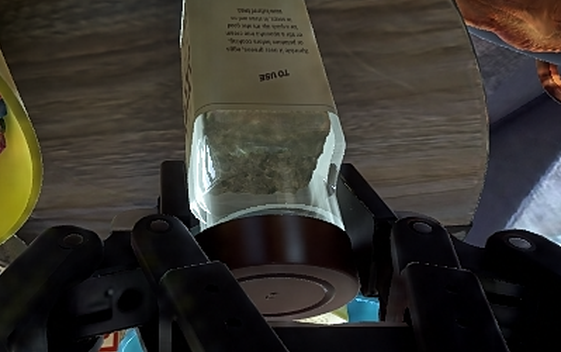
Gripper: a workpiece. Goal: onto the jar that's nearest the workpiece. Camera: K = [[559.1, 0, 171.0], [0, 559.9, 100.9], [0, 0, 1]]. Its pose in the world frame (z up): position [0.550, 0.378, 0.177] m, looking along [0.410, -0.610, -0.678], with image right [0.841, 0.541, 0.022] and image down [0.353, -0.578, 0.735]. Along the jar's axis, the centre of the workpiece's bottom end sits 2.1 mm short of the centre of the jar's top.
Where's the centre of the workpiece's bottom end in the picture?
(266, 251)

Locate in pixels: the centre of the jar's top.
(272, 242)

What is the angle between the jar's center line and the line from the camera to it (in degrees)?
62 degrees

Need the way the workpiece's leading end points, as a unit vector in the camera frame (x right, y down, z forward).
[0.00, -0.78, 0.62]

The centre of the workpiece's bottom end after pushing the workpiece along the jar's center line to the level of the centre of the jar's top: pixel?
(265, 244)

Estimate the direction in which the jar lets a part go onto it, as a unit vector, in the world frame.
[0.00, 0.00, -1.00]

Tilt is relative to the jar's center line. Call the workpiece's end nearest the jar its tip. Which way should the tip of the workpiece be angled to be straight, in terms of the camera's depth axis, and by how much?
Away from the camera, 4°

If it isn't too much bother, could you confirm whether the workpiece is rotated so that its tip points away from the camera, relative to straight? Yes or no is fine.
No

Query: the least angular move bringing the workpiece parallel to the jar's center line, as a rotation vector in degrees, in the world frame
[-4, -1, 0]

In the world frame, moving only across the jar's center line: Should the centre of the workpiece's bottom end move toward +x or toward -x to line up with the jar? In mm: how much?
+x, 1 mm

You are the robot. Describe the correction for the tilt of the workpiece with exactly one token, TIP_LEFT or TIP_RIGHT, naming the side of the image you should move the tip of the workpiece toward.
TIP_LEFT

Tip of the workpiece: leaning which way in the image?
Right

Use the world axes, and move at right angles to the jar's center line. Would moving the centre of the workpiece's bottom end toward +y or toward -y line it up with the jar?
+y

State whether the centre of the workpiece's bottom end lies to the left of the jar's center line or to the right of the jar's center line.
Left

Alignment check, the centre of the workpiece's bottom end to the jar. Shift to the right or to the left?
Right
